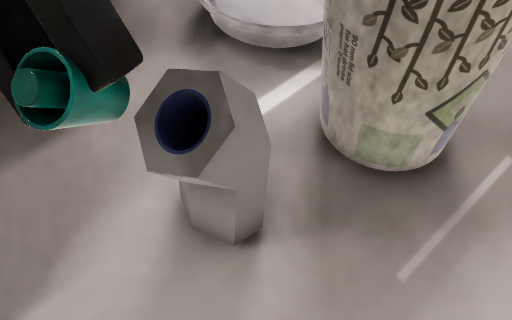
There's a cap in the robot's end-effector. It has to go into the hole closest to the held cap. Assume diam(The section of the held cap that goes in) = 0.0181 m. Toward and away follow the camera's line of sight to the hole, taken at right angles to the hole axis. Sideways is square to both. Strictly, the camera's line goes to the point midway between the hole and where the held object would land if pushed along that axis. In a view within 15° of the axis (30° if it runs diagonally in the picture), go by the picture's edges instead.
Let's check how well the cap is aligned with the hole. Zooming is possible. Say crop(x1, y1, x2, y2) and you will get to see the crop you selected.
crop(10, 0, 290, 280)
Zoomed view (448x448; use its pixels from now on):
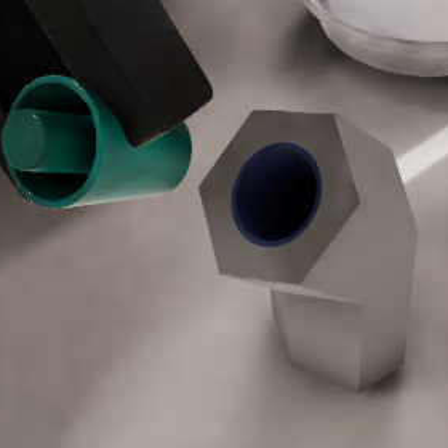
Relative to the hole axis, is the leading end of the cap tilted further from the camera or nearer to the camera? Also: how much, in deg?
Further, 6.3 degrees
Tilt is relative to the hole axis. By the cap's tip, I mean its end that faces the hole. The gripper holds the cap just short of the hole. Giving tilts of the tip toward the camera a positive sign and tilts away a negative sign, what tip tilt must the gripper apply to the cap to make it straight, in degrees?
+6.3°
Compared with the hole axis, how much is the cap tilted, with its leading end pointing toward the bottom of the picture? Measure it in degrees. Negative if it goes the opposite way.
-12.2
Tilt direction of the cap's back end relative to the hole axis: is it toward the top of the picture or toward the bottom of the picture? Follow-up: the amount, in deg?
Down, 12.2 degrees
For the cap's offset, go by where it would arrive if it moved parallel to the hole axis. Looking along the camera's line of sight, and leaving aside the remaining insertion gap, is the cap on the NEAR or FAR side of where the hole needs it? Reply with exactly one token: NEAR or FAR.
FAR
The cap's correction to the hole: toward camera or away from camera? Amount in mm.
Toward camera, 2 mm.
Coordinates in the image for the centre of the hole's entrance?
[275, 194]
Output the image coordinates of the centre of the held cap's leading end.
[156, 149]
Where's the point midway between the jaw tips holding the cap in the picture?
[123, 145]
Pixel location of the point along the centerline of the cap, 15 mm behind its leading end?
[90, 144]
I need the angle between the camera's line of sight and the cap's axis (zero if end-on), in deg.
39.8 degrees
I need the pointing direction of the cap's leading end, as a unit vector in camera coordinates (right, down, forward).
[0.42, -0.05, 0.90]
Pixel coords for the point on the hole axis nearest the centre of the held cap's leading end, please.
[165, 146]
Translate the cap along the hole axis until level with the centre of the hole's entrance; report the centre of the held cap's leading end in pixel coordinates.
[267, 197]
